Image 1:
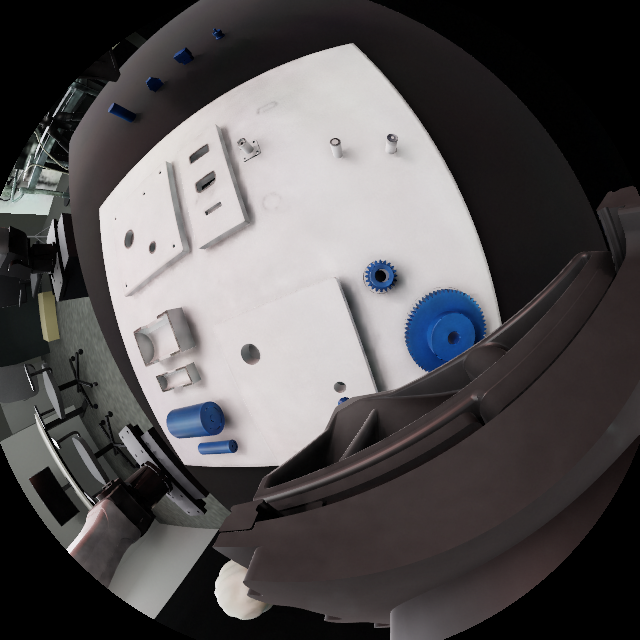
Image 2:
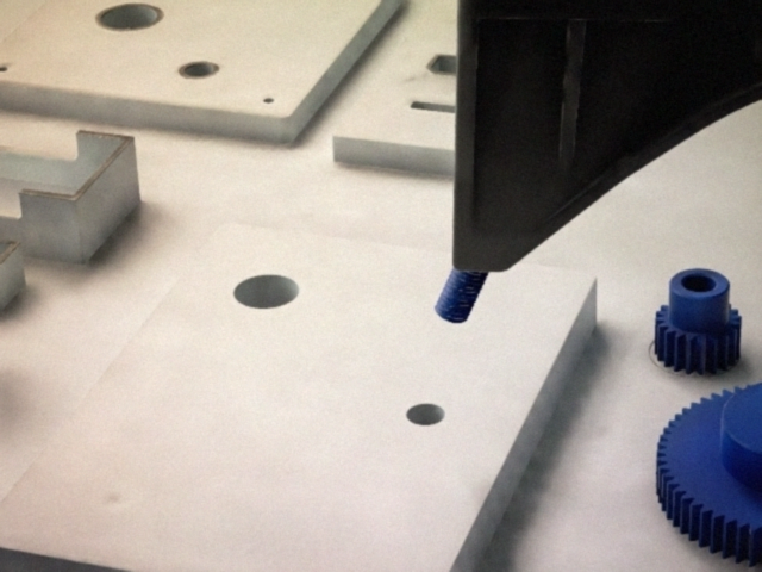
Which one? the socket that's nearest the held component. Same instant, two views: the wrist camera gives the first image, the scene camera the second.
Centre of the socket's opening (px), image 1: (340, 387)
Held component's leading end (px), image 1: (344, 402)
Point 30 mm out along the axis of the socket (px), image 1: (334, 408)
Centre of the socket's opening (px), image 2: (425, 414)
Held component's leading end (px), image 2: (450, 313)
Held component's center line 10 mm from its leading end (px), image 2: (466, 279)
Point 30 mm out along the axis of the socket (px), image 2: (422, 306)
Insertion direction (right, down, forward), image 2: [0.04, 0.86, 0.52]
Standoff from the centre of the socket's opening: 28 mm
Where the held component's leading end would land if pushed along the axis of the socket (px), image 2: (453, 414)
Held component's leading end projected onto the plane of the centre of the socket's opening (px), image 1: (347, 383)
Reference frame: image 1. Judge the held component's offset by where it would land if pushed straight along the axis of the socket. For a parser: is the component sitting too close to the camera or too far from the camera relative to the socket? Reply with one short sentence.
It is too close to the camera.
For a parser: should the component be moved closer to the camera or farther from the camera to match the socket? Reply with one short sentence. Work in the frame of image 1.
It should be moved farther from the camera.
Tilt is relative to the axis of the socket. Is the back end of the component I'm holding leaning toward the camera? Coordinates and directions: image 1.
Yes.
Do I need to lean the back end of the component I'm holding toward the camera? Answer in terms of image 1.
No.
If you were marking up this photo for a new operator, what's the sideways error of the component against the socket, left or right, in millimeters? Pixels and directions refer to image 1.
Right, 5 mm
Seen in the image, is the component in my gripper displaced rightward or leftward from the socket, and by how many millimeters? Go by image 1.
Rightward, 5 mm
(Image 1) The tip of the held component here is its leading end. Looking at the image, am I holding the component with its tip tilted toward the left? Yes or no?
Yes
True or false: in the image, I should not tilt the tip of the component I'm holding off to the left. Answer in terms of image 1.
True
